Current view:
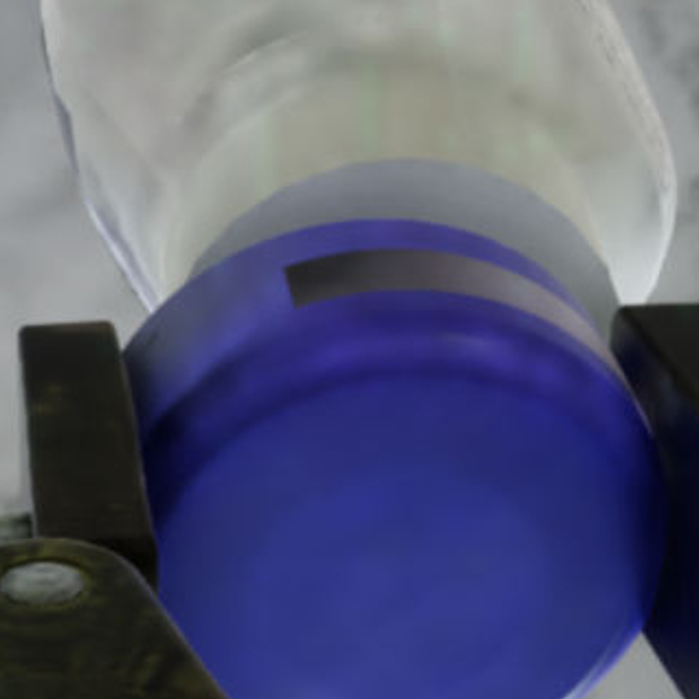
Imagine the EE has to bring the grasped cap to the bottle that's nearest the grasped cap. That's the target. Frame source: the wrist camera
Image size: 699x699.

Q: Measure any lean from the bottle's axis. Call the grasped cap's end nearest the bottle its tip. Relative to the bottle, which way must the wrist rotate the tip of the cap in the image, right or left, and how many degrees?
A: Right, 6 degrees
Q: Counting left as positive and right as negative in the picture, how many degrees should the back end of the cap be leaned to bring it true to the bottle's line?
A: 6°
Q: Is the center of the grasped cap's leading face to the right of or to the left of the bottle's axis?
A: Left
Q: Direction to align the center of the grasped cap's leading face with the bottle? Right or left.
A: Right
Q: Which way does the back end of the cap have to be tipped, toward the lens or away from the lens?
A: Toward the lens
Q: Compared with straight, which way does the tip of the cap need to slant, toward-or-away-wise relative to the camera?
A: Away from the camera
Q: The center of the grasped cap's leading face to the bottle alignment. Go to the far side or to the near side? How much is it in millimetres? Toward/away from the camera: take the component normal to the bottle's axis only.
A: 0.5 mm to the near side
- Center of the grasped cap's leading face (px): (352, 442)
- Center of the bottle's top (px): (394, 363)
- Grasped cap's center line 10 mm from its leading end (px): (375, 518)
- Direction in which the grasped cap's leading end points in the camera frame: [-0.03, -0.47, 0.88]
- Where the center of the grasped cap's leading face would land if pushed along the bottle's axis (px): (344, 374)
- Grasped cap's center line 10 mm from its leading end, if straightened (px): (360, 515)
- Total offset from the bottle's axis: 4.0 mm
